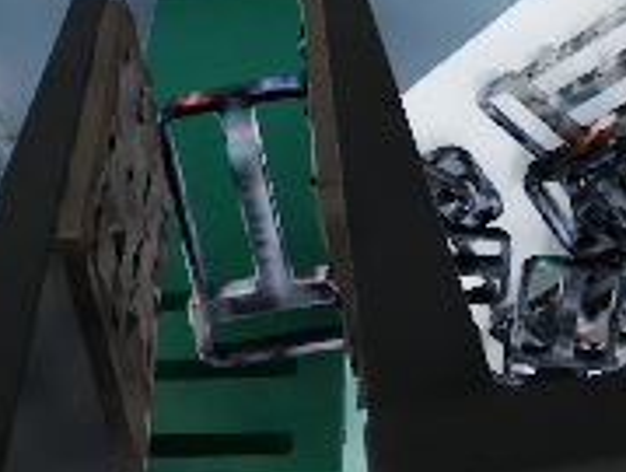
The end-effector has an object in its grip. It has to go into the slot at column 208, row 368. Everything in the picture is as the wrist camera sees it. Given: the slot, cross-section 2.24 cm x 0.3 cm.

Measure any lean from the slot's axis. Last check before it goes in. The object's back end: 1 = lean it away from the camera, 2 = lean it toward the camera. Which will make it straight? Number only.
2
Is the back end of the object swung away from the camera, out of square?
Yes
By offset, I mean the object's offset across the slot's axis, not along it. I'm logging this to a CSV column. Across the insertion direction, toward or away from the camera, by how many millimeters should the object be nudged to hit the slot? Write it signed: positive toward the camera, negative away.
-5
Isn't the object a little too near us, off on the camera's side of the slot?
Yes
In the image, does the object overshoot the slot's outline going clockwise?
No.
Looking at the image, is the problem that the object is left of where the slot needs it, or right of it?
It's right of it.
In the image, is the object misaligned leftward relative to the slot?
No
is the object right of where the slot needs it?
yes
